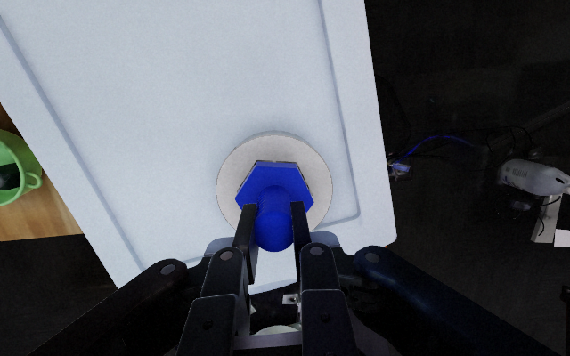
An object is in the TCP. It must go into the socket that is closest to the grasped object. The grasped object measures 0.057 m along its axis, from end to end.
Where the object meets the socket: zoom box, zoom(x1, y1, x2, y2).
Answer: zoom(210, 90, 360, 240)
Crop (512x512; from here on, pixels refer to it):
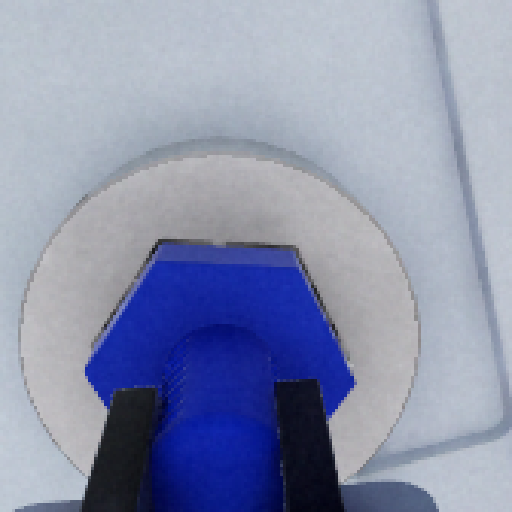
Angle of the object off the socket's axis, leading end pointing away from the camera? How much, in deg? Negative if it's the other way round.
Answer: 1
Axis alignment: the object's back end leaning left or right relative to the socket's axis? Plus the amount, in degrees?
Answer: 0 degrees
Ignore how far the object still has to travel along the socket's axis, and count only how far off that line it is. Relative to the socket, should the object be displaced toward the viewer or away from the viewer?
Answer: Away from the viewer
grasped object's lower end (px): (221, 352)
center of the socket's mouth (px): (221, 352)
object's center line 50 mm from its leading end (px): (221, 474)
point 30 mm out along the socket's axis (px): (221, 411)
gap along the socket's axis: 11.3 mm
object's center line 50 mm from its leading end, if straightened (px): (221, 477)
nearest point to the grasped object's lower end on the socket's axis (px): (221, 372)
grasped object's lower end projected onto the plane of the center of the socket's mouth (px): (221, 333)
